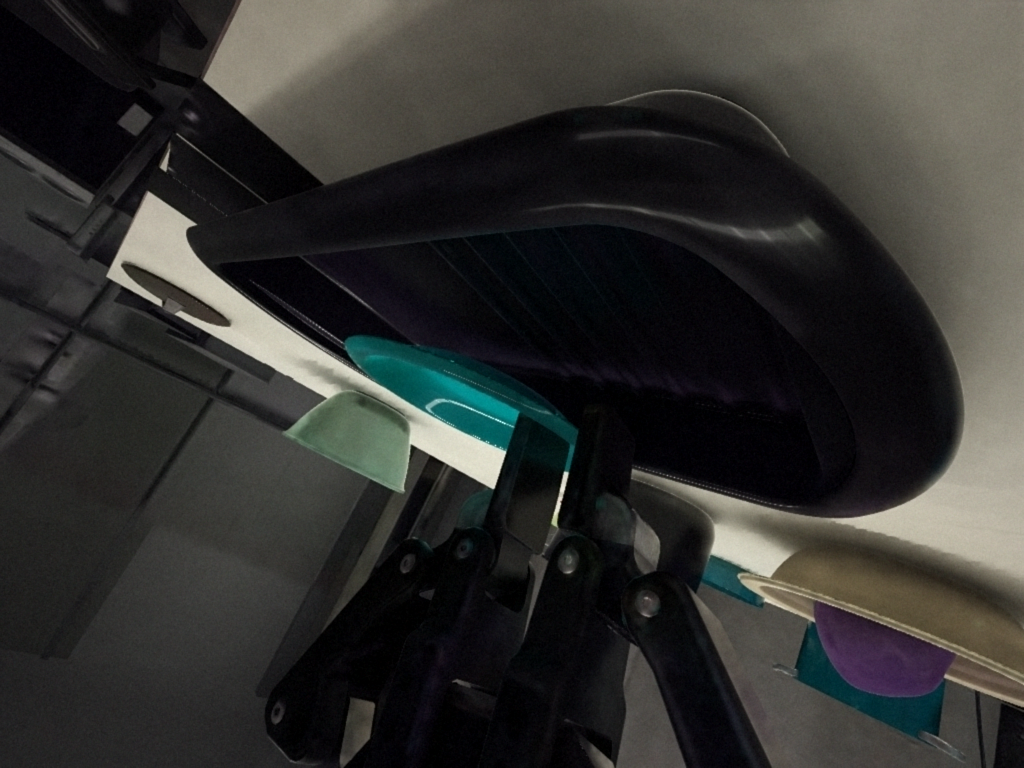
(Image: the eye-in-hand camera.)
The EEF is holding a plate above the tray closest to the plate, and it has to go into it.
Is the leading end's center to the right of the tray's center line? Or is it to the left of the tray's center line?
Right
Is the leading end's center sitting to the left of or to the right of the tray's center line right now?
Right
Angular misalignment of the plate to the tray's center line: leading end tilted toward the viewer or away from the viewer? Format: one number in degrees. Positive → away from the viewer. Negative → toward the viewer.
0.1
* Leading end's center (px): [489, 389]
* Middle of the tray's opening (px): [464, 371]
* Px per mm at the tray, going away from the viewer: 0.7
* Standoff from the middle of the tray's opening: 1.4 mm
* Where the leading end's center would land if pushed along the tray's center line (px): [490, 385]
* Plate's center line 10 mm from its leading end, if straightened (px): [476, 413]
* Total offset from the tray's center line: 10.7 mm
